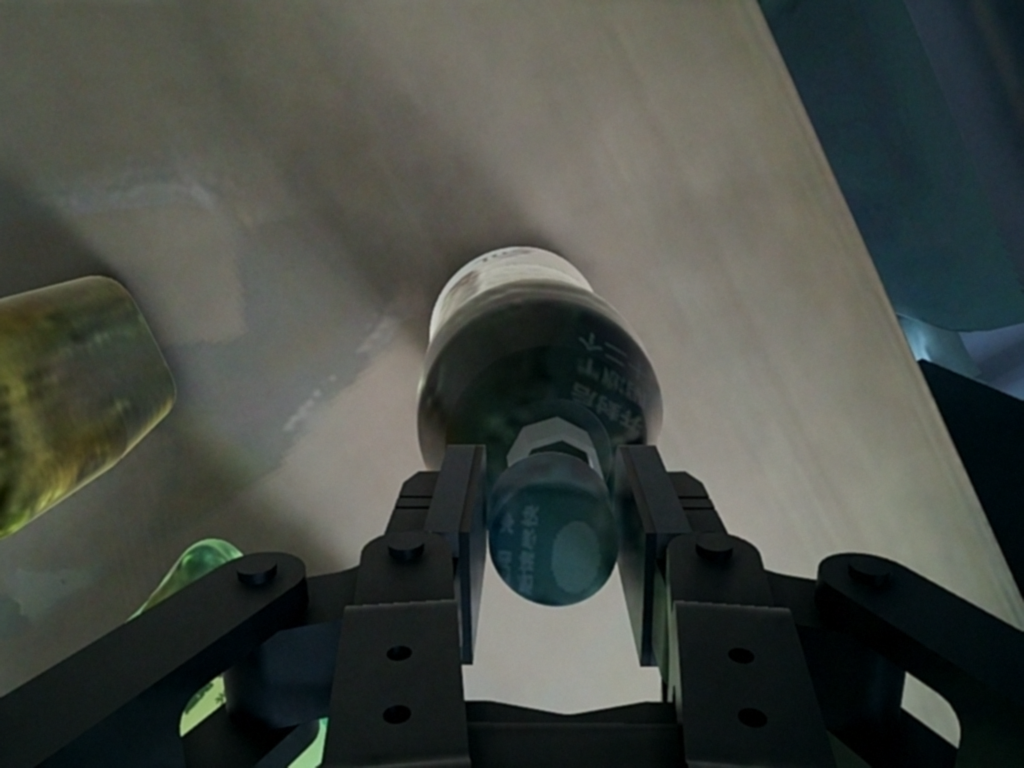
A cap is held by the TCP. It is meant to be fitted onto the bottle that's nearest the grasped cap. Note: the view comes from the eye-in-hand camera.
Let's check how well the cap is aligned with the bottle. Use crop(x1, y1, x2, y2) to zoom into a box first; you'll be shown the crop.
crop(450, 410, 660, 620)
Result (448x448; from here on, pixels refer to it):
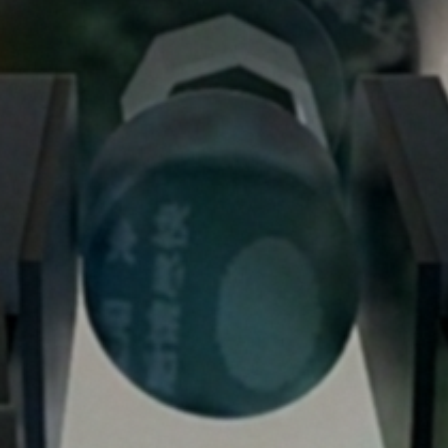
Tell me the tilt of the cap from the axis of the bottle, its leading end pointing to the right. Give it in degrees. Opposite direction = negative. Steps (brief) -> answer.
Leading end at (214, 218)
10 mm back along its center line: (218, 267)
If it were straight, that would be at (225, 265)
The difference has a component of 6.8 px to the left
At about 12.09 px/mm, that's 6.8 / 12.09 = 0.6 mm
Its back end leans asin(0.6 / 10) = 3° that way, so its leading end points to the right
Final answer: 3
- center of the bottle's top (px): (228, 146)
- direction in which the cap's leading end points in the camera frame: [0.00, -0.26, 0.97]
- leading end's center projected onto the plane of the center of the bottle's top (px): (197, 147)
